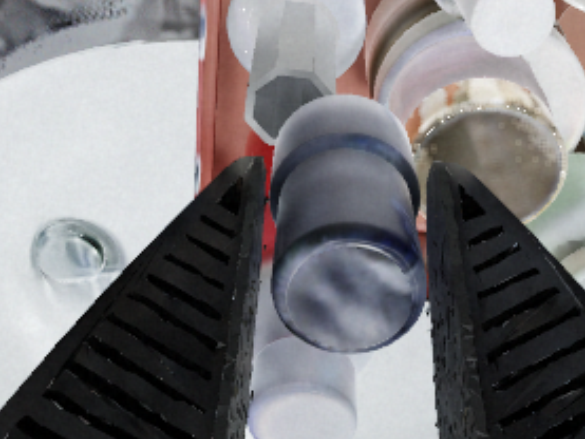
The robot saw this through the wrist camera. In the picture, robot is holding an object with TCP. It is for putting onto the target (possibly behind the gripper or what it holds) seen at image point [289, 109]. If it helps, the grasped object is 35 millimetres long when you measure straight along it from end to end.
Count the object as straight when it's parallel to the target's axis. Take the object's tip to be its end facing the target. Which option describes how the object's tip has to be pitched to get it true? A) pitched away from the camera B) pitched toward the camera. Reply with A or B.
B
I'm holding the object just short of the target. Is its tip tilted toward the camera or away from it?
Away from the camera.
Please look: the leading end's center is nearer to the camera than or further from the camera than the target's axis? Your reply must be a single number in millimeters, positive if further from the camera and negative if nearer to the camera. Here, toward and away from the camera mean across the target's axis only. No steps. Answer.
-0.2
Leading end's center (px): (342, 157)
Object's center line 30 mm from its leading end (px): (347, 272)
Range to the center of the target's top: 13.4 cm
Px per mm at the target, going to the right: 5.8
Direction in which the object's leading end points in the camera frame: [0.05, -0.42, 0.91]
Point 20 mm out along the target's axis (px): (284, 173)
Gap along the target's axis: 15.3 mm
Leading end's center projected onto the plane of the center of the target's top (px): (340, 109)
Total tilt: 5°
